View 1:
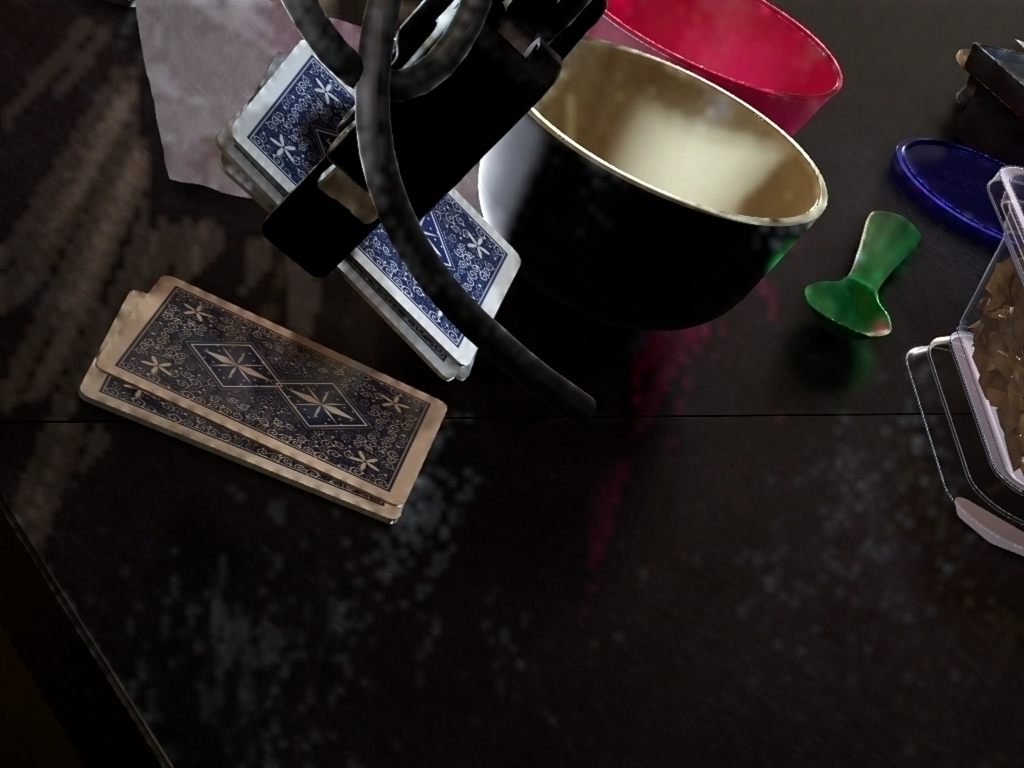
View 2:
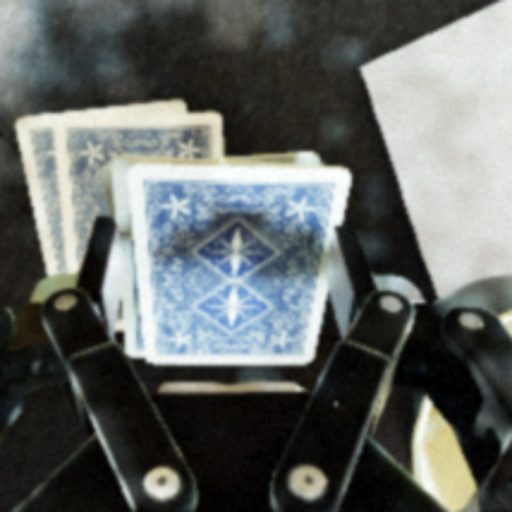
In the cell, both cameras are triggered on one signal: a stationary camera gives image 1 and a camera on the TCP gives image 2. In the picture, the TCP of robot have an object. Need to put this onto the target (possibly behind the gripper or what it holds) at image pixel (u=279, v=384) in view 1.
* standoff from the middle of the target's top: 46.2 mm
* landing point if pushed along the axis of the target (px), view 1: (308, 352)
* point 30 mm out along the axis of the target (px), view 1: (317, 294)
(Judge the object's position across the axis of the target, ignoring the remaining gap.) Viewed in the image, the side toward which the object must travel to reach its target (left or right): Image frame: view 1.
Left
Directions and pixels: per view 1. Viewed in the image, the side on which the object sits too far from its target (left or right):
Right
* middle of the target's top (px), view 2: (145, 227)
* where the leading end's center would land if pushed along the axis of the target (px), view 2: (204, 230)
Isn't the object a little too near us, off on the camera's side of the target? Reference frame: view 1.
No
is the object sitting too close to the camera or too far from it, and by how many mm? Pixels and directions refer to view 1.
too far from the camera, 23.8 mm
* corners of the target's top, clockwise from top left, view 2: (51, 114), (223, 111), (224, 322), (72, 334)
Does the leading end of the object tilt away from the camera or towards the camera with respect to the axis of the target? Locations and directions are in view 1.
away
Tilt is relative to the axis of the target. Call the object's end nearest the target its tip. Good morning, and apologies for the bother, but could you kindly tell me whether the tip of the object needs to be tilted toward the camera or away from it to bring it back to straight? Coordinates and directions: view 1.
Toward
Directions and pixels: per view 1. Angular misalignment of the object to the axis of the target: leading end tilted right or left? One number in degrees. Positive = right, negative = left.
-22
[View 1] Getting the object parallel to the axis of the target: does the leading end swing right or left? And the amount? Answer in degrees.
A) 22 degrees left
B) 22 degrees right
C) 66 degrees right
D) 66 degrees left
B
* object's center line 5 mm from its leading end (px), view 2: (221, 280)
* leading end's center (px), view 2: (221, 270)
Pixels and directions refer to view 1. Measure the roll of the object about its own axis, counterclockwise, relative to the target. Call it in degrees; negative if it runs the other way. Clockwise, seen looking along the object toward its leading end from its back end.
1
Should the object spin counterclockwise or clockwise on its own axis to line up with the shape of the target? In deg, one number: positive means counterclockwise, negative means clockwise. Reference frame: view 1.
-1
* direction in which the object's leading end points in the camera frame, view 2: [-0.02, -0.66, 0.75]
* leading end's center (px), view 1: (367, 215)
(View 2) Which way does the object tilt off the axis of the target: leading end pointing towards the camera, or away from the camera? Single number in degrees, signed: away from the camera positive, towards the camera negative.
-21
